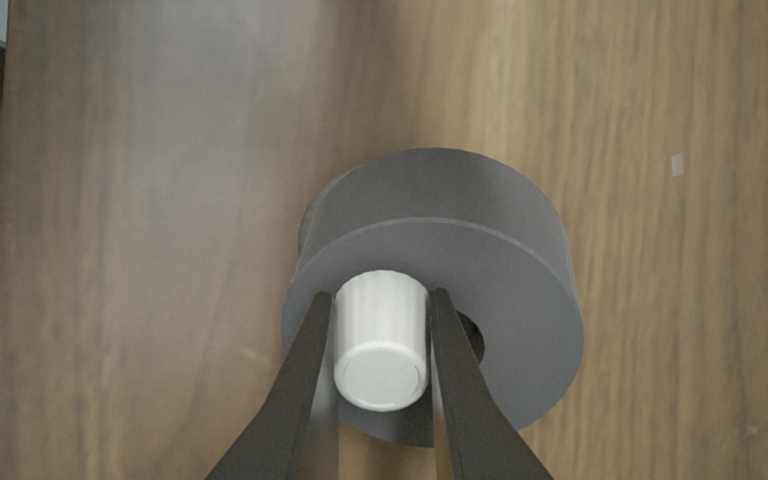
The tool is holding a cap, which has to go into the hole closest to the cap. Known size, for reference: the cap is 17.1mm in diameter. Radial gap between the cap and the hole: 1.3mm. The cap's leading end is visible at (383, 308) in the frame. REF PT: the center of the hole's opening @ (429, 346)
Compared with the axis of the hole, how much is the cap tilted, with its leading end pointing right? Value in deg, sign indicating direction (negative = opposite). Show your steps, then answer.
Leading end at (383, 308)
10 mm back along its center line: (382, 348)
If it were straight, that would be at (376, 347)
The difference has a component of 5.5 px right
At about 6.23 px/mm, that's 5.5 / 6.23 = 0.9 mm
Its rear end leans asin(0.9 / 10) = 5° that way, so its leading end points left
Answer: -5

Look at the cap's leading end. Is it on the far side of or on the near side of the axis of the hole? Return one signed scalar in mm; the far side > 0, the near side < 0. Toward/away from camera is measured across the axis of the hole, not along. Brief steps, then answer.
Leading end at (383, 308), hole at (429, 346)
Gap along the axis ≈ 2.0 mm
Pushed straight in, it lands at (384, 301)
Its miss has a component of 39.4 px to the near side
Scale that way ≈ 4.35 px/mm
Offset = 39.4 / 4.35 = 9.1 mm
Answer: -9.1

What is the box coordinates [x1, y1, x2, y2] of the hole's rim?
[374, 303, 485, 387]

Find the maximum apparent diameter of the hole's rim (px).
111

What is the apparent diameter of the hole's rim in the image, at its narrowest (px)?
83

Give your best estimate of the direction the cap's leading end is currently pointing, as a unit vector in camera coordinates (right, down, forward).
[0.01, -0.56, 0.83]
